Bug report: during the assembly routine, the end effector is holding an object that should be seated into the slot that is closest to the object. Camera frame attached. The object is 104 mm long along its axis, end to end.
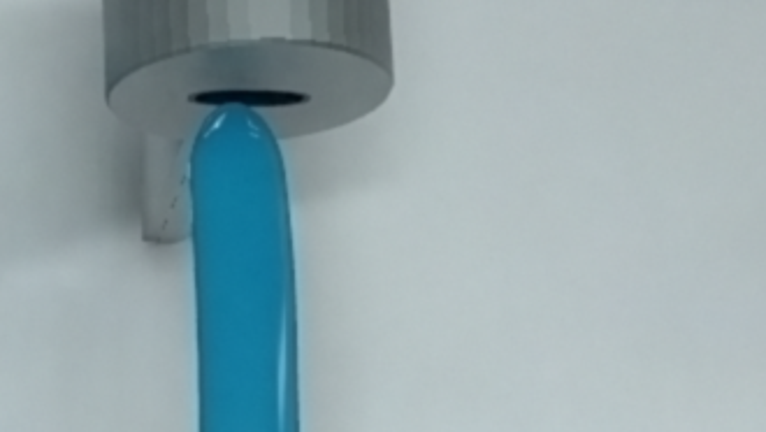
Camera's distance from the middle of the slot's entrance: 18.0 cm
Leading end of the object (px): (233, 105)
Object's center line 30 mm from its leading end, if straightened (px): (245, 348)
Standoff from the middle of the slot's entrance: 2.5 mm
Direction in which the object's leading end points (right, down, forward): [-0.04, -0.98, 0.20]
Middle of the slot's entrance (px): (249, 98)
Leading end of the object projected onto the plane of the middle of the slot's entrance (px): (232, 86)

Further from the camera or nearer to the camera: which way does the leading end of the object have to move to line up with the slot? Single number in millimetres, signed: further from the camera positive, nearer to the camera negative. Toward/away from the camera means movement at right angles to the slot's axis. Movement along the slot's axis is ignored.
4.8

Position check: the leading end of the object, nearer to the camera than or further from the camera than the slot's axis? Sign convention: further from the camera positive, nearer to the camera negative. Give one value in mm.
-4.8
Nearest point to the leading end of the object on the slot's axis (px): (250, 117)
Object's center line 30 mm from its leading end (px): (245, 346)
